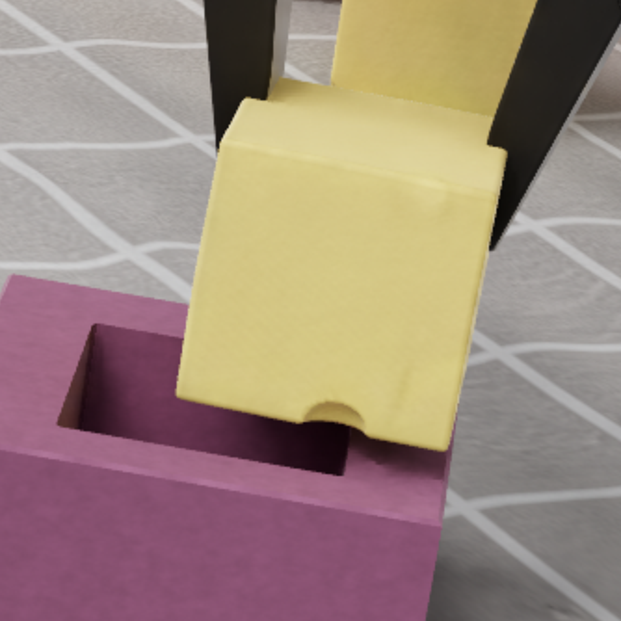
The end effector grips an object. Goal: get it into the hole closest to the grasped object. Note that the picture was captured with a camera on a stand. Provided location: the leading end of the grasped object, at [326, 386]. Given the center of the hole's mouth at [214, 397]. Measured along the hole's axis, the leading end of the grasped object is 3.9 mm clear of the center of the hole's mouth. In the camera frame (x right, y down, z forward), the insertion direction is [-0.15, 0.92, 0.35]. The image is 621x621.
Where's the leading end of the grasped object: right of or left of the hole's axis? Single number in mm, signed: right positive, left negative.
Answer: 13.9

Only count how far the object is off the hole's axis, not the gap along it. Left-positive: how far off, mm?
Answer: -13.9 mm

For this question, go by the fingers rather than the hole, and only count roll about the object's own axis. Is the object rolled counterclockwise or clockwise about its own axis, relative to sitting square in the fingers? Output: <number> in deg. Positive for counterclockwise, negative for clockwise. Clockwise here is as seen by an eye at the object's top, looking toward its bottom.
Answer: 1

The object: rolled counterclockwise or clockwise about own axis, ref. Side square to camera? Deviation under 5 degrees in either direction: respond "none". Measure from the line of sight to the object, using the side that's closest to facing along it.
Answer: none

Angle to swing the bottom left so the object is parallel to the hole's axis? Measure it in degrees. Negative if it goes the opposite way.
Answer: -1

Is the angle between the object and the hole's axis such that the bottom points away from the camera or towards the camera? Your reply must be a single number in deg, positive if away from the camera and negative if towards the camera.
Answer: -4

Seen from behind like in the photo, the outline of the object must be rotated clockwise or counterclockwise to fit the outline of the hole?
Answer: counterclockwise

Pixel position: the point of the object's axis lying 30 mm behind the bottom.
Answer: [365, 162]

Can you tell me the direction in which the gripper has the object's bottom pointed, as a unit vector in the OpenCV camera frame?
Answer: [-0.16, 0.94, 0.29]

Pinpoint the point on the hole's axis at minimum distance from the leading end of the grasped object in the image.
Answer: [218, 369]

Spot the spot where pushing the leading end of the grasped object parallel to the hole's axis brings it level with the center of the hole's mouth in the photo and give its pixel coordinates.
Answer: [321, 414]
